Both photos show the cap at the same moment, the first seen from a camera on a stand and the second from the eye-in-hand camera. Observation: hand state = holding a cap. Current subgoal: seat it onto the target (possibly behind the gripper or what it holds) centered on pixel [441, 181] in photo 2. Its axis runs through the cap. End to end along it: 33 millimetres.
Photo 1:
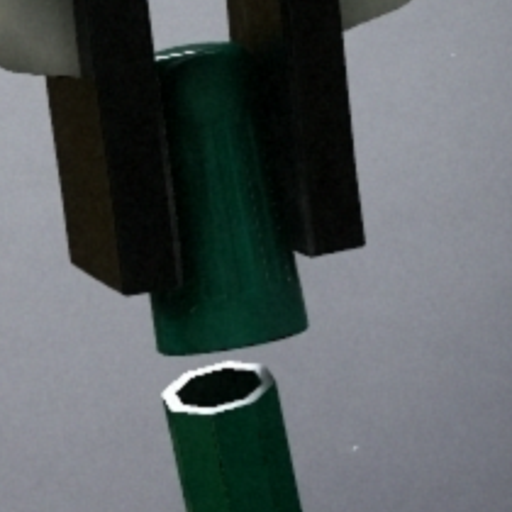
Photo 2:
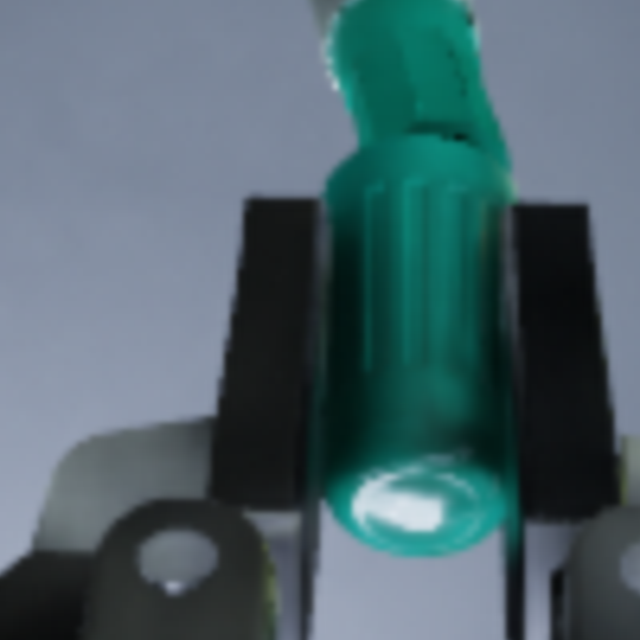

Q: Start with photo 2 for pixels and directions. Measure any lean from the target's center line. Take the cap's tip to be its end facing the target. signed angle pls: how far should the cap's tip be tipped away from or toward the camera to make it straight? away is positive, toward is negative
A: +14°

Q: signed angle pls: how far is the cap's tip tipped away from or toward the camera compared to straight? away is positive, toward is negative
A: -14°

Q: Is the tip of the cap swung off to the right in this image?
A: Yes.

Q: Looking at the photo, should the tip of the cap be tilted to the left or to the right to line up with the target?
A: To the left.

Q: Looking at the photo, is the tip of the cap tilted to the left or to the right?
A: To the right.

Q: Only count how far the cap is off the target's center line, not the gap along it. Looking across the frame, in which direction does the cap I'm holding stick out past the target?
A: To the left.

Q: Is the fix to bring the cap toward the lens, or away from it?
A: Away from the lens, 0.9 mm.

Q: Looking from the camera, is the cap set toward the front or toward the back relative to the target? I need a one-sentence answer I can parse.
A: It is set toward the front.

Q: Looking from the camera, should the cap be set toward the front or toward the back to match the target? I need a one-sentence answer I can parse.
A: It should be set toward the back.
